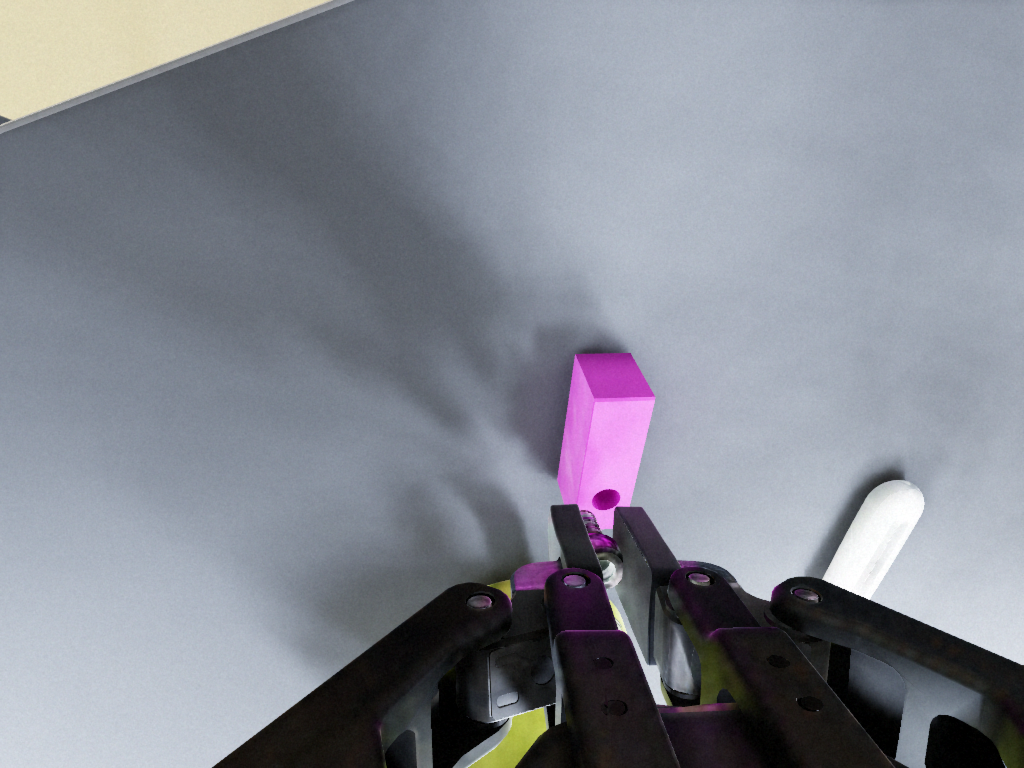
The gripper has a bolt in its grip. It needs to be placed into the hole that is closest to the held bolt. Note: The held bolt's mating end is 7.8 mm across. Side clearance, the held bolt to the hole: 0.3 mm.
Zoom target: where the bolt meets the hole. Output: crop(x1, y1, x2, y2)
crop(510, 410, 670, 570)
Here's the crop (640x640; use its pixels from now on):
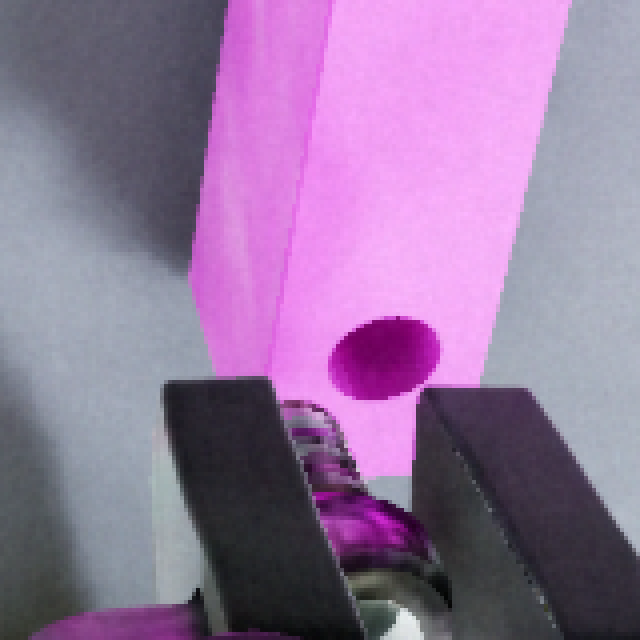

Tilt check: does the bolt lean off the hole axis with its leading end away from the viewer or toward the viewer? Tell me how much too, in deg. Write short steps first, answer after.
If it were straight, the bolt would be seen about 49° from end-on
It's seen about 32° from end-on
Its tail end leans 49 - 32 = 17° toward the viewer, so its leading end points away from the viewer
Answer: 17° away

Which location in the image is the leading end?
(290, 448)

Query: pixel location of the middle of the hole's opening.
(384, 359)

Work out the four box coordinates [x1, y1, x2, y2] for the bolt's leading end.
[236, 399, 344, 497]

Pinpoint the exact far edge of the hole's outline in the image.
(396, 397)

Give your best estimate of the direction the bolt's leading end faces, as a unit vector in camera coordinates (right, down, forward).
[-0.09, -0.30, 0.95]

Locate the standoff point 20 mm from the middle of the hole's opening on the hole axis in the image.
(463, 574)

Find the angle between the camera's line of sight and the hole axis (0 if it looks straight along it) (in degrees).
48

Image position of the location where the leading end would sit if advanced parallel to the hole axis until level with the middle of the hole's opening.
(274, 396)
